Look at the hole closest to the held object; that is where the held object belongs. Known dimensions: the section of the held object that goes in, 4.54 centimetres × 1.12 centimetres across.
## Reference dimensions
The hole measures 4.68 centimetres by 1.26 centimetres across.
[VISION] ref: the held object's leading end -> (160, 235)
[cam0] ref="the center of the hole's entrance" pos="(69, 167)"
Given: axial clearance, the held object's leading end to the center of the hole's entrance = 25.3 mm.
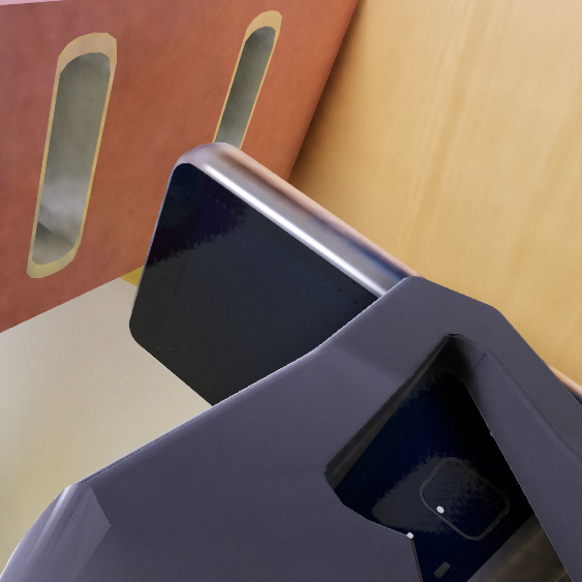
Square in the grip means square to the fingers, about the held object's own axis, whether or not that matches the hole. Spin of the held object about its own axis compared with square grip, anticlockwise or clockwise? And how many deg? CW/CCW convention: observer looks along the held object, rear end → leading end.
0°
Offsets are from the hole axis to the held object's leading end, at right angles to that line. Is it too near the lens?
Yes
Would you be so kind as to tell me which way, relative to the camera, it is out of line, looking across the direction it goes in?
Toward the camera
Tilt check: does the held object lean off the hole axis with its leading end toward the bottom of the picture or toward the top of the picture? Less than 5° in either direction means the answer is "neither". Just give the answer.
neither
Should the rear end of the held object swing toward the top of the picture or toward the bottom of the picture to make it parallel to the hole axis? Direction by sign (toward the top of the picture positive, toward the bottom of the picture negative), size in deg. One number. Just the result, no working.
1
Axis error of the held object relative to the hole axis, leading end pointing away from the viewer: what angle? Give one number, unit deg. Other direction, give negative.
0
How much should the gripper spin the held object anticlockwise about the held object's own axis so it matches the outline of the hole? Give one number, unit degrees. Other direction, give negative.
0
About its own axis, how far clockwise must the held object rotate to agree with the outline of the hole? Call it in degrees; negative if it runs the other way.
0
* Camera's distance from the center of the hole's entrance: 15.2 cm
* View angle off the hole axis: 54°
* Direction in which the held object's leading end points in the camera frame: [-0.76, -0.59, 0.29]
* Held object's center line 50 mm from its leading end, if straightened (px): (384, 402)
